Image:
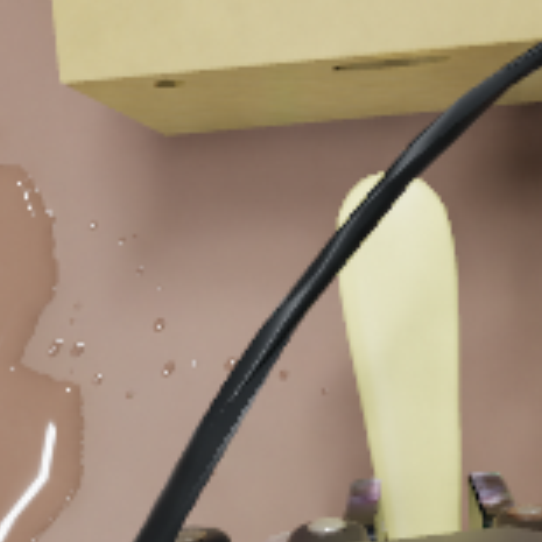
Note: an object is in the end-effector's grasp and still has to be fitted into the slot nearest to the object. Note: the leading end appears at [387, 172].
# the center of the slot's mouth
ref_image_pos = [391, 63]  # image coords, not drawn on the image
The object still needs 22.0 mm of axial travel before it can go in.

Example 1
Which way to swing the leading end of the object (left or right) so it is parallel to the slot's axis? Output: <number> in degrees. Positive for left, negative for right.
0
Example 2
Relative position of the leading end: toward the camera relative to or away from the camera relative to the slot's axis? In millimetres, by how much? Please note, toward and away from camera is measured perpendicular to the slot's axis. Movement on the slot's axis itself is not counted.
Can't tell exactly from this view: probably between 8 mm toward and 5 mm away. I'd look again from closer, or from another side.
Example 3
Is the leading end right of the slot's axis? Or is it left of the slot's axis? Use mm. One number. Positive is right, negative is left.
-3
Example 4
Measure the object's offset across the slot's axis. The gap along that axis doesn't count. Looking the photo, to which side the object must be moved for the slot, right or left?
Right
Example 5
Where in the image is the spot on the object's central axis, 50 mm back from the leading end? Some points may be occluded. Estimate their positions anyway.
[411, 426]
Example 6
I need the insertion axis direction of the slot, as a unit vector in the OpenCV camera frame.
[-0.09, -1.00, -0.03]
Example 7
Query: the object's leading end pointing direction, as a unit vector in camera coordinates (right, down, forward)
[-0.09, -1.00, -0.01]
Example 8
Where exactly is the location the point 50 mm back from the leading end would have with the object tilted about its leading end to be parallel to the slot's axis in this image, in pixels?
[409, 425]
